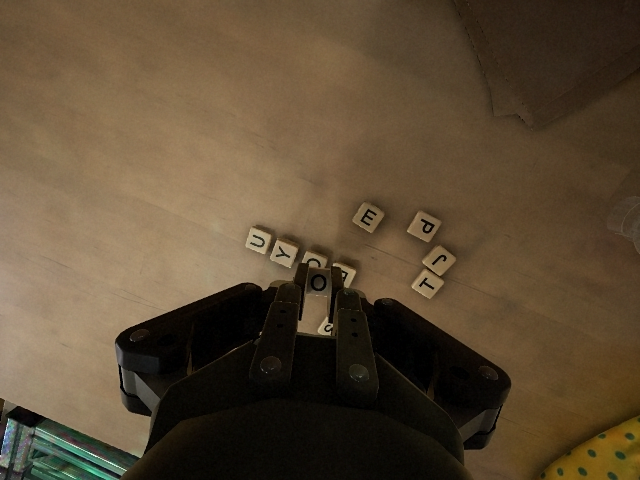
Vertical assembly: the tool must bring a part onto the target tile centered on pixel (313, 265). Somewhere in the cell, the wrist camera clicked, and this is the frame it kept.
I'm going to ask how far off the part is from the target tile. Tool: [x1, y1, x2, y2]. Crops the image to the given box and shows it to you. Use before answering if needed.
[260, 220, 360, 320]
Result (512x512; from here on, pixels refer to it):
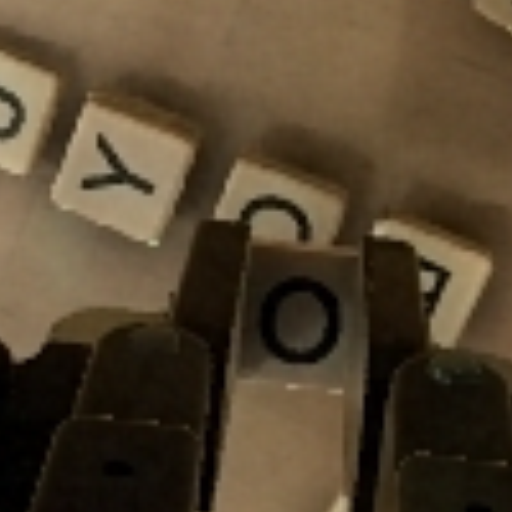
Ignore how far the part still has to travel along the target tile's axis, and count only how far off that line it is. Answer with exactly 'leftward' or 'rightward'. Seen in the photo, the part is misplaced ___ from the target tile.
rightward
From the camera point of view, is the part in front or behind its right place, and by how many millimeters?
In front, 2.6 mm
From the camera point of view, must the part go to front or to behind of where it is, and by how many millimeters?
To behind, 2.6 mm
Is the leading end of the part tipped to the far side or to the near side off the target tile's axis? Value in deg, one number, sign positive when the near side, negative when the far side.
-9
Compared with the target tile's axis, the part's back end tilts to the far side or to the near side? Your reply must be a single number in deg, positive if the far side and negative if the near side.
-9
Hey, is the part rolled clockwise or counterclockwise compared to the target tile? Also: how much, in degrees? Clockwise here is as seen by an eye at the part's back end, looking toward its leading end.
16° counterclockwise
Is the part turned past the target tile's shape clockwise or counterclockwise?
counterclockwise
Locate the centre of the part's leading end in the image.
[300, 311]
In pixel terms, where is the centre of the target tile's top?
[272, 230]
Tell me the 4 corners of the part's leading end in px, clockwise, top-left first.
[237, 234], [377, 250], [362, 386], [223, 370]
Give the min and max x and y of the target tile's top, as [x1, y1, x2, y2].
[195, 154, 350, 304]
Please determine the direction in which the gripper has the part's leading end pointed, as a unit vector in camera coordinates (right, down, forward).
[0.05, -0.11, 0.99]
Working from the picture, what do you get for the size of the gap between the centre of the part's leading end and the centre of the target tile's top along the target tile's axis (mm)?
31.0
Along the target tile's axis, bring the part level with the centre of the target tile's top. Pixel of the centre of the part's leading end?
[322, 231]
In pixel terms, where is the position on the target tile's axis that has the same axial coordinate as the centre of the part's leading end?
[241, 310]
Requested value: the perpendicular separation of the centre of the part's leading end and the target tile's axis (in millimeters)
8.0
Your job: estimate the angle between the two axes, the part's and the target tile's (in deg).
9
